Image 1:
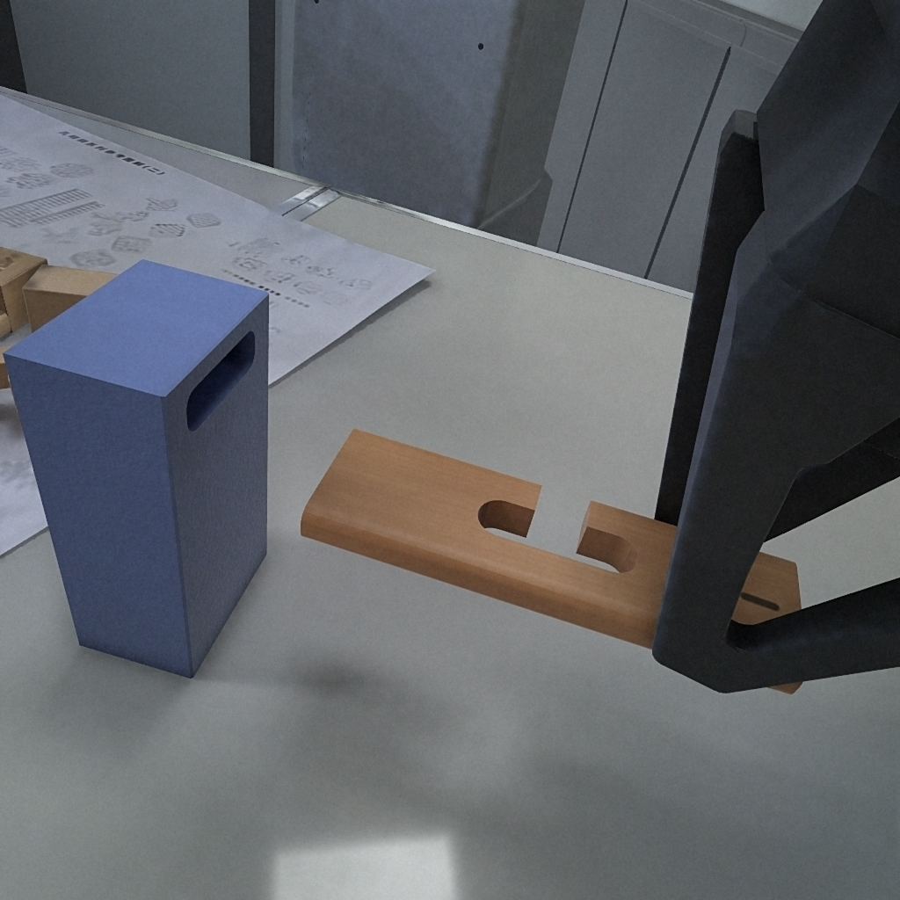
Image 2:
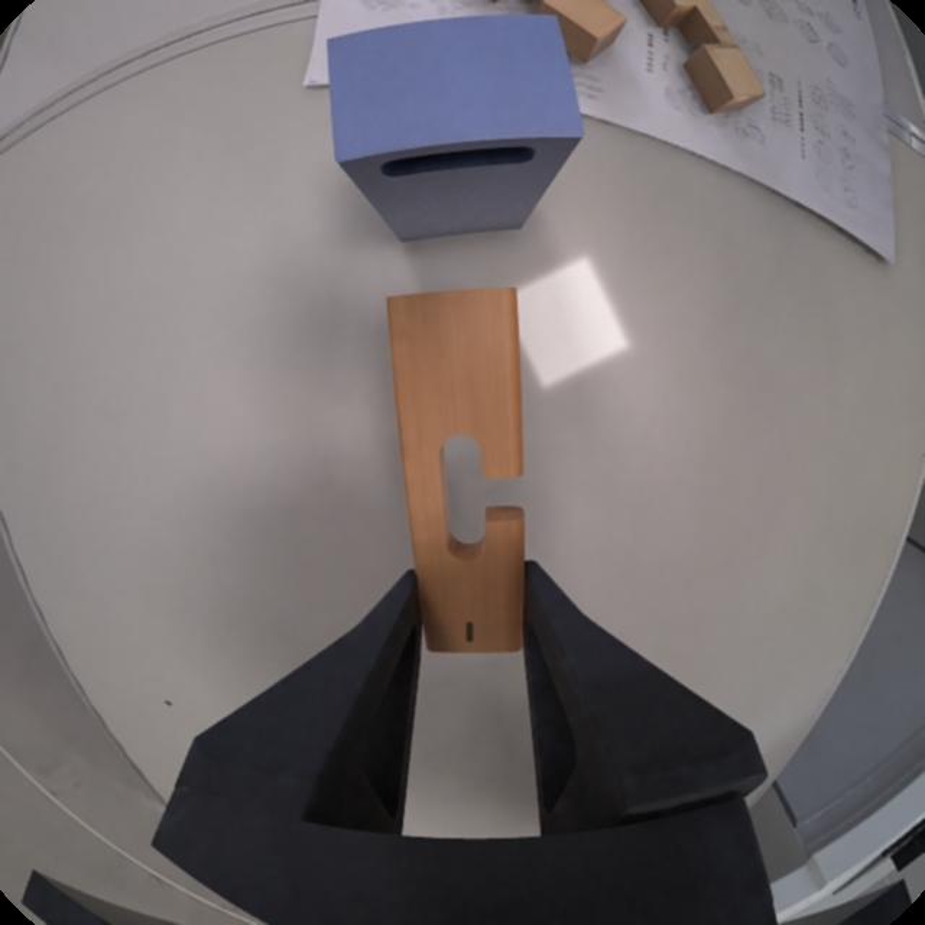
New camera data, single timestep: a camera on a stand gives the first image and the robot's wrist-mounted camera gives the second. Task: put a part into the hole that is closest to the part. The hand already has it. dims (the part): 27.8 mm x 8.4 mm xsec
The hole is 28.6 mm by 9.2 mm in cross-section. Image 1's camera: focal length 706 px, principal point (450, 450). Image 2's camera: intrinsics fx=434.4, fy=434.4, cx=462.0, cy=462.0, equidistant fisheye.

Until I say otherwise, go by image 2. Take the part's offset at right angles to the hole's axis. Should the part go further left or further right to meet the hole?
right
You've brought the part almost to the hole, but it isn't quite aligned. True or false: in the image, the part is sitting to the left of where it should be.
True
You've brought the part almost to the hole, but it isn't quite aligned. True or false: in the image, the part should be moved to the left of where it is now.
False
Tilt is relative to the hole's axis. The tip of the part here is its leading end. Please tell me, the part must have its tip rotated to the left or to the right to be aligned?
To the left.
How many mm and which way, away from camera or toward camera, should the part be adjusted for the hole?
14.1 mm toward the camera.
